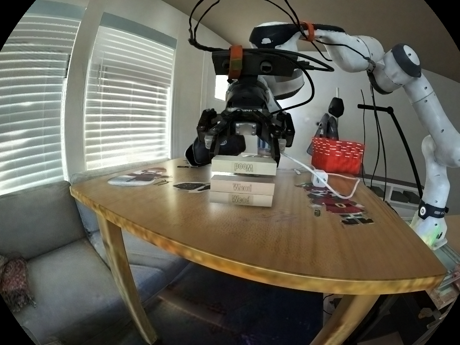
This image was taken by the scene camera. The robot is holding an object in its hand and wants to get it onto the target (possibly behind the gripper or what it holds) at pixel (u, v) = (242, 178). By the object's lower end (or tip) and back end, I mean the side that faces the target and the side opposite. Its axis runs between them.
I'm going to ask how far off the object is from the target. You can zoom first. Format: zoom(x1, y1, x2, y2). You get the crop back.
zoom(170, 120, 300, 250)
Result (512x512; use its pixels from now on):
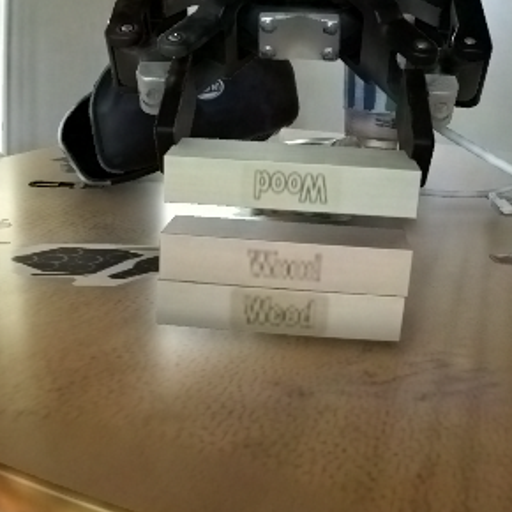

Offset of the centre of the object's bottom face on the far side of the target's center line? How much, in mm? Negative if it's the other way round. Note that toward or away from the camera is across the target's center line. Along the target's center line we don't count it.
2.3

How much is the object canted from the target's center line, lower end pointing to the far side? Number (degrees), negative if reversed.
4.9

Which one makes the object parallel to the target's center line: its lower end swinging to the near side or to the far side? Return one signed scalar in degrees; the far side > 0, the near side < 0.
-4.9

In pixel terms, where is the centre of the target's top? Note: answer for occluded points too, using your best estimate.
[287, 231]

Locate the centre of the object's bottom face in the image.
[291, 198]

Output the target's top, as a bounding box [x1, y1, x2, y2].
[158, 213, 414, 250]

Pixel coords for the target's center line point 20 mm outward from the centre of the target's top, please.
[291, 167]

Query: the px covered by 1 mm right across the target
3.2

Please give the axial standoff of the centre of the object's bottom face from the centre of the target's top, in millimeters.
10.0 mm

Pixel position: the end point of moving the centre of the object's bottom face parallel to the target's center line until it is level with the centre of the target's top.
[289, 229]
